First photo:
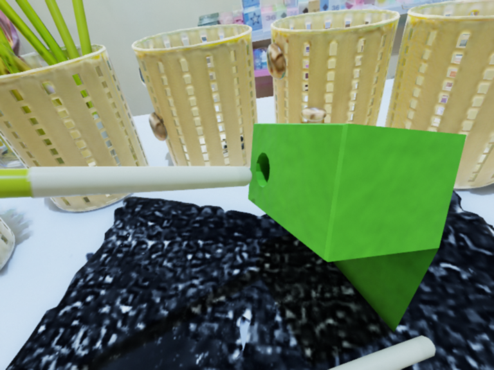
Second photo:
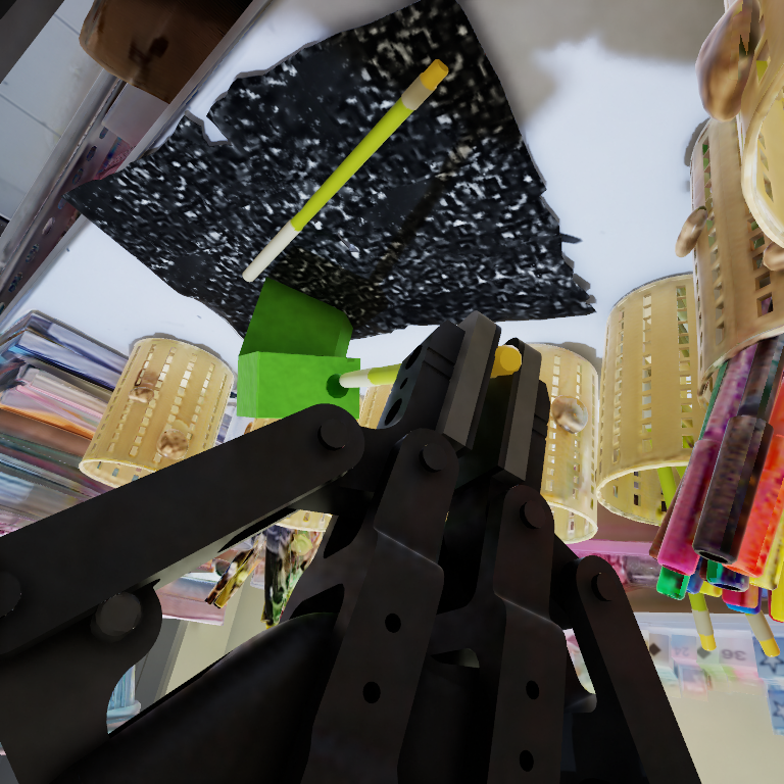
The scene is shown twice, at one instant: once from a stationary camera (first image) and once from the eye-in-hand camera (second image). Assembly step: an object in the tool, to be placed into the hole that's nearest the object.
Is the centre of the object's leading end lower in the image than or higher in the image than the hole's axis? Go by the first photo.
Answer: Lower
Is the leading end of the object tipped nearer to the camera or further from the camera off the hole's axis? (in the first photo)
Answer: Further
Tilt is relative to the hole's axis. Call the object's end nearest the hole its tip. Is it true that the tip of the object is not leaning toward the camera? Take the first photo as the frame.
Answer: Yes
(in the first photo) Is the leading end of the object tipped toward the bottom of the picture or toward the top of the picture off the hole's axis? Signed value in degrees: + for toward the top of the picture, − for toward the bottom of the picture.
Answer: 1.7
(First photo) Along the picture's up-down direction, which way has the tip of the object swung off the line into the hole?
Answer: Upward
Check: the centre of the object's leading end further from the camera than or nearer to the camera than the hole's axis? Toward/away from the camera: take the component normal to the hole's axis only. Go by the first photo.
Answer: Further
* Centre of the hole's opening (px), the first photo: [262, 169]
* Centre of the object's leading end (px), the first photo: [248, 176]
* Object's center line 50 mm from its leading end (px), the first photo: [94, 180]
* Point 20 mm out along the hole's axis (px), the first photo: [208, 168]
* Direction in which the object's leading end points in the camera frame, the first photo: [0.84, -0.04, 0.54]
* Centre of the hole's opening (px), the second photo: [337, 386]
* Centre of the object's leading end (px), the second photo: [345, 380]
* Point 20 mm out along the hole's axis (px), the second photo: [354, 385]
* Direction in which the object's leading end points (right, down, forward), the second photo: [-0.28, 0.01, 0.96]
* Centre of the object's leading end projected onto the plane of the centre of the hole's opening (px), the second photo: [342, 380]
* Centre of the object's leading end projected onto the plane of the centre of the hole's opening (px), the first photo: [259, 176]
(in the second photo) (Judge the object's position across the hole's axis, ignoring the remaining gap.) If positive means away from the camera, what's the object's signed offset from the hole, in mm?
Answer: +3 mm
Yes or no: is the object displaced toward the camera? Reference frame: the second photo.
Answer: No
